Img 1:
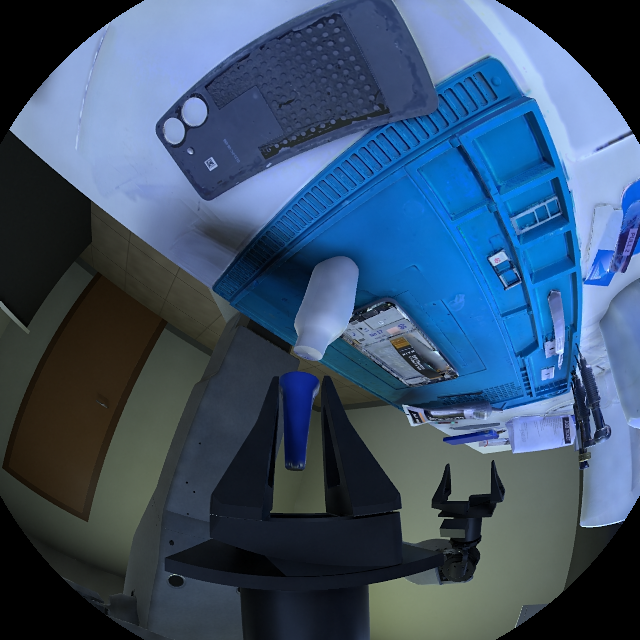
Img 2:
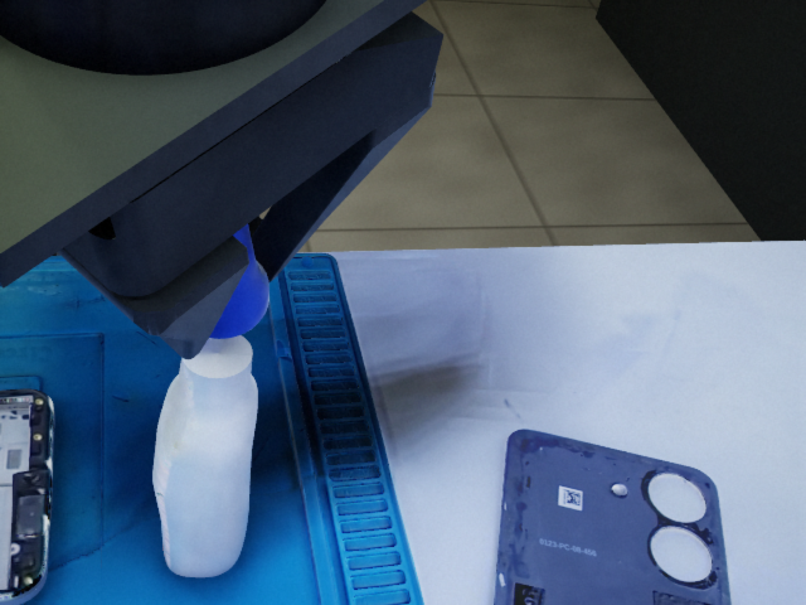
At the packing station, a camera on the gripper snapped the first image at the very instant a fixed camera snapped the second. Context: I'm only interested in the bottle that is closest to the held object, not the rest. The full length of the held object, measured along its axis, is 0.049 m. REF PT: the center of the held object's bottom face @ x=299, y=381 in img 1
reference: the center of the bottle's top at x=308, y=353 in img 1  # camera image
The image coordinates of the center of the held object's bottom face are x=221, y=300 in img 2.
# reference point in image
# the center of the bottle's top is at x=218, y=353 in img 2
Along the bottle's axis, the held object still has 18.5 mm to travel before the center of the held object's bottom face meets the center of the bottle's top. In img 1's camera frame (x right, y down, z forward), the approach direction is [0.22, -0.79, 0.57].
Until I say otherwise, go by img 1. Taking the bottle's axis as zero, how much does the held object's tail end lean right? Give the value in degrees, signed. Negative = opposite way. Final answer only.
9.9
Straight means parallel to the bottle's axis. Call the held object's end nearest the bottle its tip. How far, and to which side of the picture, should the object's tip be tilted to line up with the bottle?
9.9° to the right
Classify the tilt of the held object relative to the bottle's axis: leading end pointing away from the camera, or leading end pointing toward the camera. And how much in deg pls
away, 10.2°
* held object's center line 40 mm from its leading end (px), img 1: x=294, y=451
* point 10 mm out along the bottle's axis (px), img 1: x=303, y=368
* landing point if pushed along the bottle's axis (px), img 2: x=219, y=353
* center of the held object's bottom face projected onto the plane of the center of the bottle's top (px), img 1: x=307, y=353
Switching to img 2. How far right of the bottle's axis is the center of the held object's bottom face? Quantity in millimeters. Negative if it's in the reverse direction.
0
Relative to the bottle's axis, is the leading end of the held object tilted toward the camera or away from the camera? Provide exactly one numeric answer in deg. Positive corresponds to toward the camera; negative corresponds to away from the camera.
-14.1
